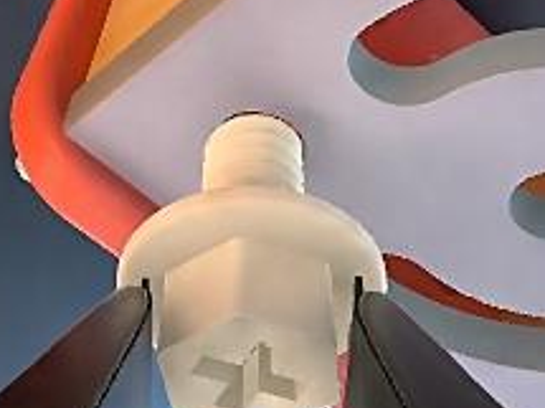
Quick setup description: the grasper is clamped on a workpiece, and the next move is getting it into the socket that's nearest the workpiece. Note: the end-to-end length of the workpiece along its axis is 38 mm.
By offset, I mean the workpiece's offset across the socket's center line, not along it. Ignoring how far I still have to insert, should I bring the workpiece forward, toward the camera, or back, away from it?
I should bring it back.

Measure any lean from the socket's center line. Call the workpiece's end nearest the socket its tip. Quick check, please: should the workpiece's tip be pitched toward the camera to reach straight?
Yes

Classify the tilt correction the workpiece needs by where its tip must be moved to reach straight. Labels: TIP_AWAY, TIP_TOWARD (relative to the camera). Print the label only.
TIP_TOWARD

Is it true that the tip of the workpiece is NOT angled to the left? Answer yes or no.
no
